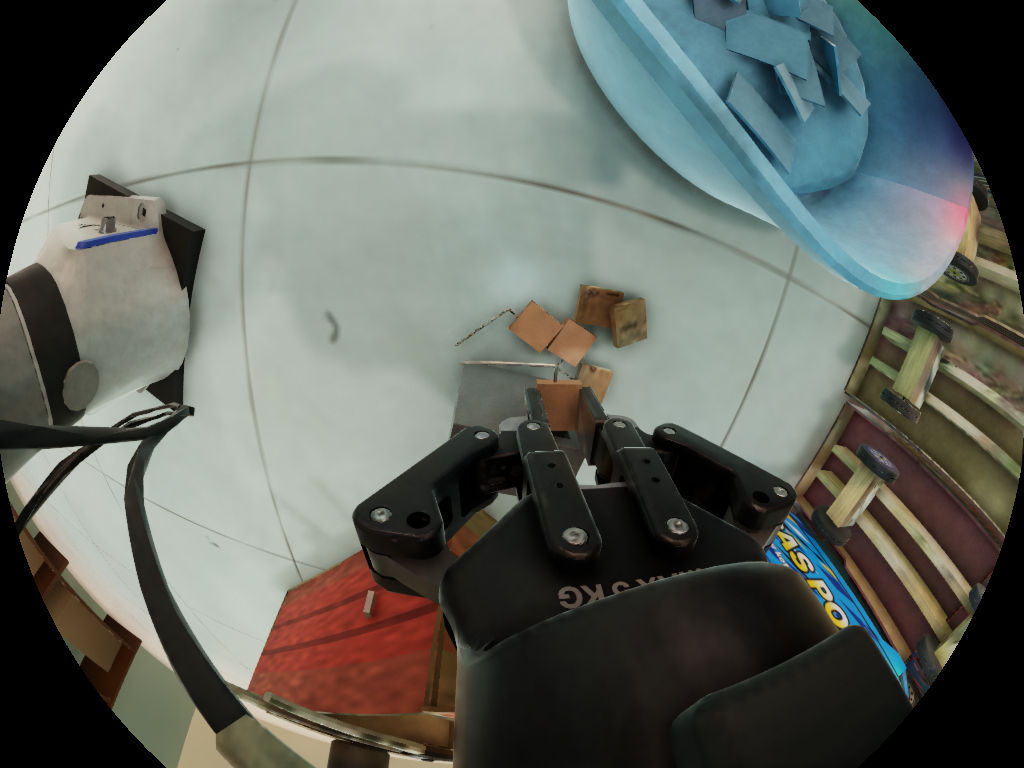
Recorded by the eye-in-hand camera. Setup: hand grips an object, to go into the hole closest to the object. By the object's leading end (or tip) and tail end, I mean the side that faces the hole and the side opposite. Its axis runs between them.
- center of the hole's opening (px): (546, 429)
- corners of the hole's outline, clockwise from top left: (523, 420), (567, 429), (570, 439), (524, 430)
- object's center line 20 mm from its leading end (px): (558, 391)
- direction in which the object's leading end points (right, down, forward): [-0.03, 0.92, 0.39]
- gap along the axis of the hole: 4.8 mm
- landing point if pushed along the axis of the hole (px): (551, 435)
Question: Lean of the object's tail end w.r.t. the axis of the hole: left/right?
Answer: left
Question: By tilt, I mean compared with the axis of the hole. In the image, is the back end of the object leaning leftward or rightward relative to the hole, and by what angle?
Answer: Leftward, 14°
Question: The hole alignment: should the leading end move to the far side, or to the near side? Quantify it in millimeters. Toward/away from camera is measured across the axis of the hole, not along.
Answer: 3.7 mm to the far side
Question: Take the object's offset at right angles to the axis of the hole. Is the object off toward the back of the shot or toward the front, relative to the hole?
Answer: Toward the front
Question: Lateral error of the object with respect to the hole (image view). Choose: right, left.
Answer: Right
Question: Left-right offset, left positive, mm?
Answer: -3.5 mm
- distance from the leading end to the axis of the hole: 5.1 mm
